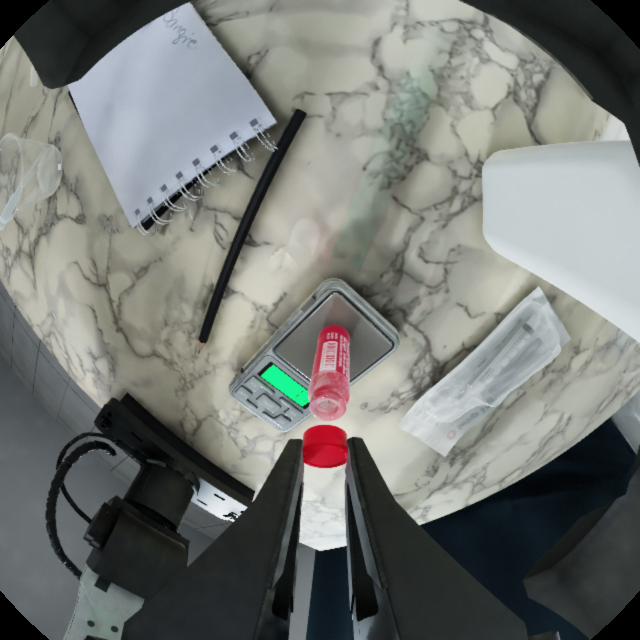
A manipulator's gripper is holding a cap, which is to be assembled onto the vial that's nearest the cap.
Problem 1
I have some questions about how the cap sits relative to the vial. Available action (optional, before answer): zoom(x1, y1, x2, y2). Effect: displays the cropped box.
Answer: zoom(280, 350, 410, 480)
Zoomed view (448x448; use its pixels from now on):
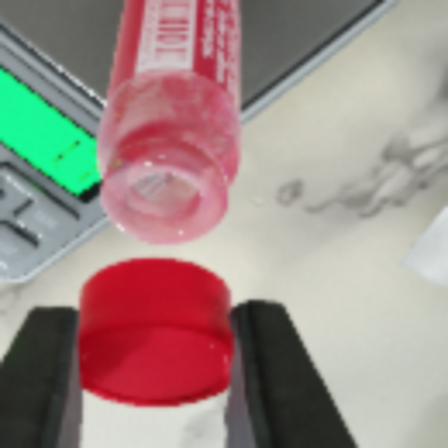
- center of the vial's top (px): [163, 204]
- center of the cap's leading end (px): [155, 298]
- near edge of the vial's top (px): [168, 156]
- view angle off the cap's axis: 57°
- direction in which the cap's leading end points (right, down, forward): [0.02, -0.56, 0.83]
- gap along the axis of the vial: 18.1 mm
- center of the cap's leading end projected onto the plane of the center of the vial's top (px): [166, 185]
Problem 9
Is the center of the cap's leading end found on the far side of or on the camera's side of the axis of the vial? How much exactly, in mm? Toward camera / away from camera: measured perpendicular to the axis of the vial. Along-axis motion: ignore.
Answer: 3.2 mm to the camera's side
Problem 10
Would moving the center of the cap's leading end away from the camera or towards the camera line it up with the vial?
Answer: away
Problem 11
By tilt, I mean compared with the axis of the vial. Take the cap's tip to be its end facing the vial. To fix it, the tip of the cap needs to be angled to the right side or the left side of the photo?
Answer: It needs to be angled to the right side.
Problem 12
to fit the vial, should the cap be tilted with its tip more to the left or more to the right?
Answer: right
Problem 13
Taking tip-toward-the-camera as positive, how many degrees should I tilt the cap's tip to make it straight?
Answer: -8 degrees
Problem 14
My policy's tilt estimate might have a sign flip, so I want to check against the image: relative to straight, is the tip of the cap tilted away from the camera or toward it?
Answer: The tip is tilted toward the camera.
